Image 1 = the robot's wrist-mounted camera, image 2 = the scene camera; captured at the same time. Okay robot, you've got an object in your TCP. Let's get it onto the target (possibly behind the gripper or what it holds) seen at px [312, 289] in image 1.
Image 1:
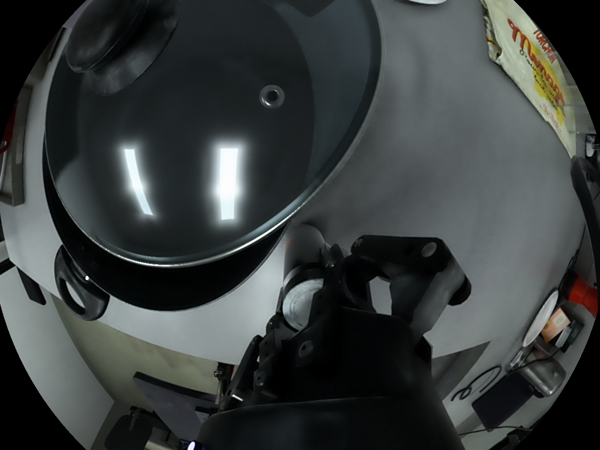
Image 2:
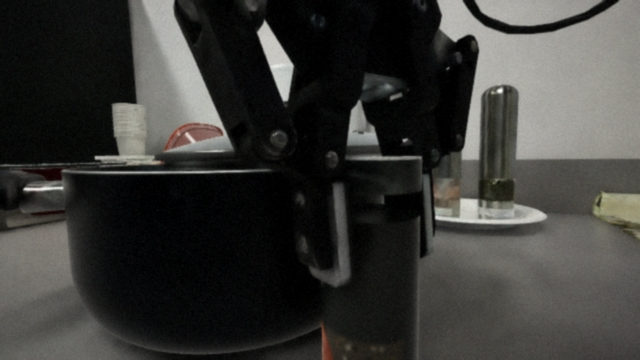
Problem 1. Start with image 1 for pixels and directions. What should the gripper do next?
It's lined up and straight, so slide it straight on.
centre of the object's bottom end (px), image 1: [314, 296]
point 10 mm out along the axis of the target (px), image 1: [314, 297]
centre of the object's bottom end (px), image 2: [369, 188]
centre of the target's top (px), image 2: [368, 211]
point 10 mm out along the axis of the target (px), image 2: [369, 187]
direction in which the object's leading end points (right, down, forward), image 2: [0.01, 1.00, 0.08]
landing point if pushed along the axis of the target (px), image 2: [369, 211]
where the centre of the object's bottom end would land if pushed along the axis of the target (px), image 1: [313, 288]
